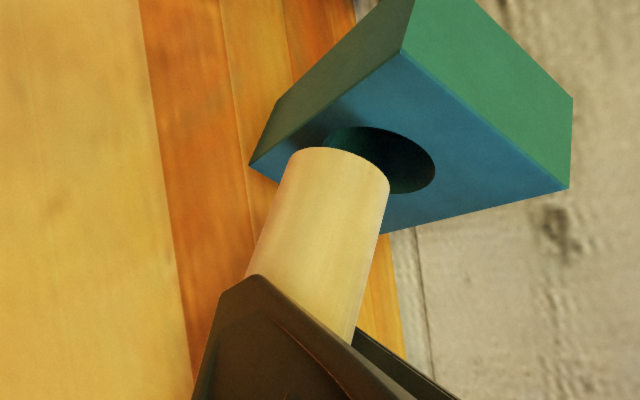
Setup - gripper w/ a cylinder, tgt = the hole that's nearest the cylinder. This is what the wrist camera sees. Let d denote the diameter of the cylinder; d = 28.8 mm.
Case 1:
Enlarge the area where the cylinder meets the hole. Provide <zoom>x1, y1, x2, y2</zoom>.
<zoom>200, 50, 550, 400</zoom>
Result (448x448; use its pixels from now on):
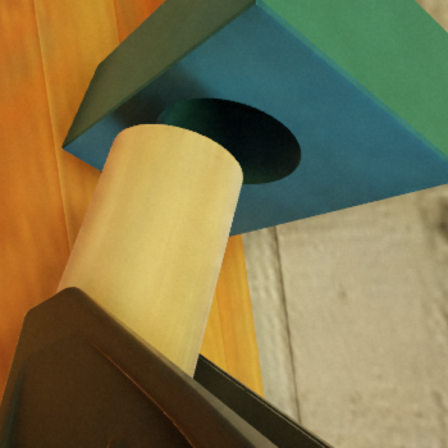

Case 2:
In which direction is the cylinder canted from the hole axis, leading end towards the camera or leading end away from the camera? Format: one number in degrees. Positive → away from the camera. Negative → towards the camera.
-1

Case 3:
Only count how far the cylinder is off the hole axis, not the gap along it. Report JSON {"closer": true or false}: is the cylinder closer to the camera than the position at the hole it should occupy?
{"closer": true}

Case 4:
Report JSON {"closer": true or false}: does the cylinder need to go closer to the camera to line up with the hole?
{"closer": false}

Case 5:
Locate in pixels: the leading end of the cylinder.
(177, 161)

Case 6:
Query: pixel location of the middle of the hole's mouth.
(226, 145)

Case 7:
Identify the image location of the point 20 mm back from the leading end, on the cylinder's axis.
(151, 245)

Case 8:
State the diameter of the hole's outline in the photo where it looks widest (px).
148

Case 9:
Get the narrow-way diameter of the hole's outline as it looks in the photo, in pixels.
80

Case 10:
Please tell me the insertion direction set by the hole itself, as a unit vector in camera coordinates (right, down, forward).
[0.29, -0.86, 0.42]

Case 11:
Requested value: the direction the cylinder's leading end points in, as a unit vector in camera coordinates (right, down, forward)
[0.29, -0.87, 0.41]

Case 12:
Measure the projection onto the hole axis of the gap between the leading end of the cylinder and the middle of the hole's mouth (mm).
9.3

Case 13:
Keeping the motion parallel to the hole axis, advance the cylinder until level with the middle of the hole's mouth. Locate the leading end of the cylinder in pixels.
(189, 127)

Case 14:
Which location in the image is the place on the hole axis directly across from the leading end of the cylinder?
(216, 180)
